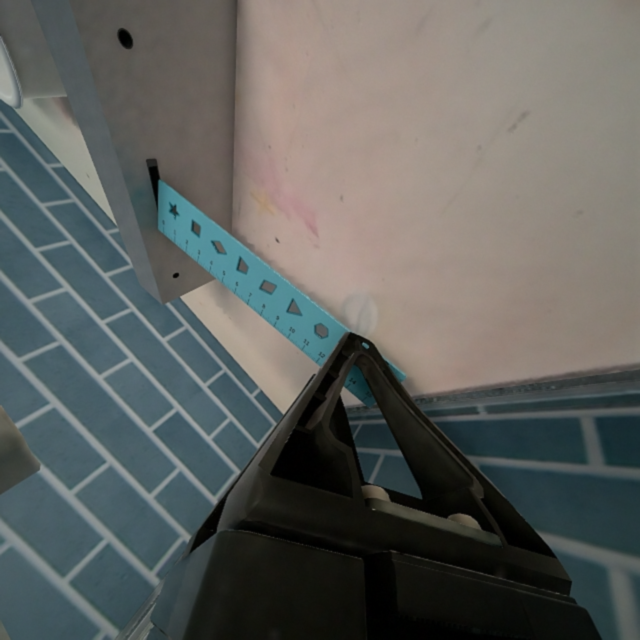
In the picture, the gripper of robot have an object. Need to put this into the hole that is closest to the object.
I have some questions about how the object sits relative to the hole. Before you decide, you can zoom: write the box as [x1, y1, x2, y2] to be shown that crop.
[100, 120, 320, 340]
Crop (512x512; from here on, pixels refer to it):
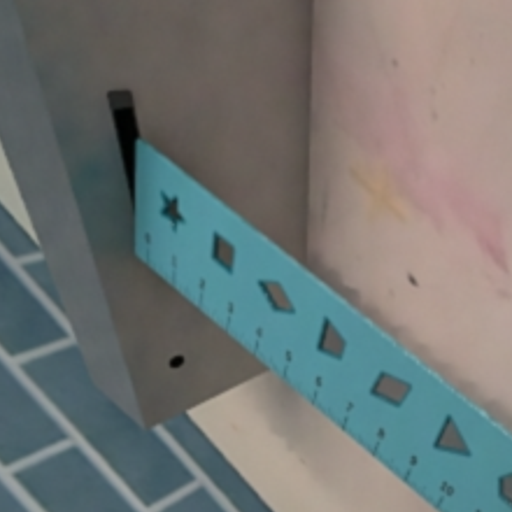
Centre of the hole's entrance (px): (138, 179)
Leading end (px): (138, 199)
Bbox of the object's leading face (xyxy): [134, 137, 142, 254]
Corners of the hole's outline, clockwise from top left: (112, 109), (132, 106), (158, 237), (142, 241)
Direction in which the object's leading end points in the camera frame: [-0.77, -0.62, 0.15]
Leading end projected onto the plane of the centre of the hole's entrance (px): (134, 196)
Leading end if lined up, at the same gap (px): (141, 182)
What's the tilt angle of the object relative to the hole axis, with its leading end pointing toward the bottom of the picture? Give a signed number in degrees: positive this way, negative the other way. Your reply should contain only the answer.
-0.8
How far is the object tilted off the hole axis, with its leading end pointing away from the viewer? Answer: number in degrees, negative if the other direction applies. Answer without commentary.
-1.1
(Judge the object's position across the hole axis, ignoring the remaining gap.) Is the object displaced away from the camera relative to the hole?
Yes
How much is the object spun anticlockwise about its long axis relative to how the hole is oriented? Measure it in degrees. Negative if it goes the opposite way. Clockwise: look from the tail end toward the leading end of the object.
-11.7
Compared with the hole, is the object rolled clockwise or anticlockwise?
Clockwise
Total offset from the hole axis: 4.2 mm
